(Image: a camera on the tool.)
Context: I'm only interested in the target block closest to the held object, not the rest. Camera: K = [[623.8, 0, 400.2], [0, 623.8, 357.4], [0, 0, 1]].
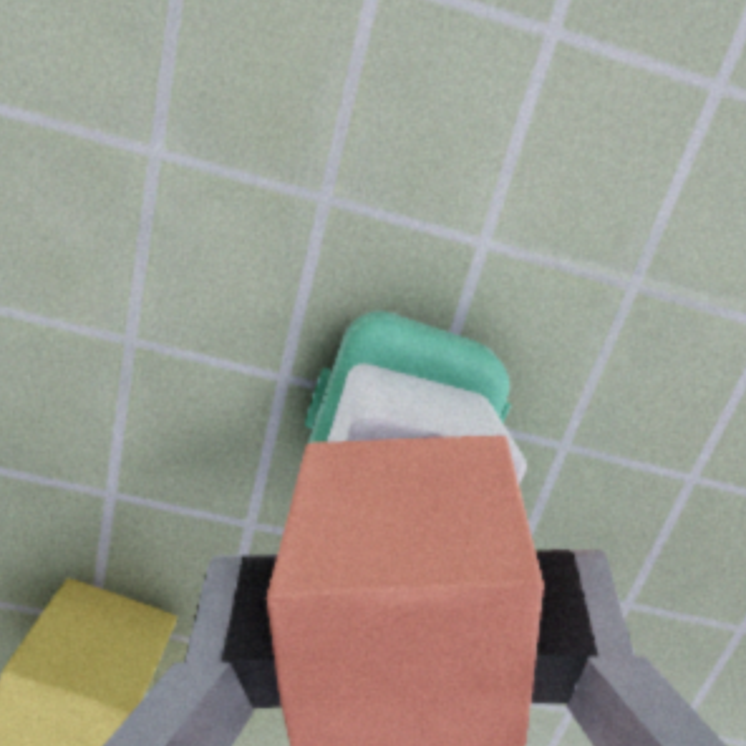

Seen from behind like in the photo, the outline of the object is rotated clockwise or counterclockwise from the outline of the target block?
counterclockwise
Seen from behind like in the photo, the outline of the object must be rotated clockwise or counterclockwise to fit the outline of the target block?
clockwise
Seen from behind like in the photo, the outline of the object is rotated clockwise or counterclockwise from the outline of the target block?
counterclockwise
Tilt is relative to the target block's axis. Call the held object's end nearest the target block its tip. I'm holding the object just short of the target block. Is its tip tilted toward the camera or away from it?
Toward the camera.
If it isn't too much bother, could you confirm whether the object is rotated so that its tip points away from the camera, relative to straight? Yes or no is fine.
No
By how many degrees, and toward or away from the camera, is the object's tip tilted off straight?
5 degrees, toward the camera.
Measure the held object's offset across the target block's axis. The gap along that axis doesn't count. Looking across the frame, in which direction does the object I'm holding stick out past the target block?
To the left.
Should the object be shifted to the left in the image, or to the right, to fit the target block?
It should be shifted to the right.
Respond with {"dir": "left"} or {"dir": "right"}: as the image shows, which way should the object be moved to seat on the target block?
{"dir": "right"}
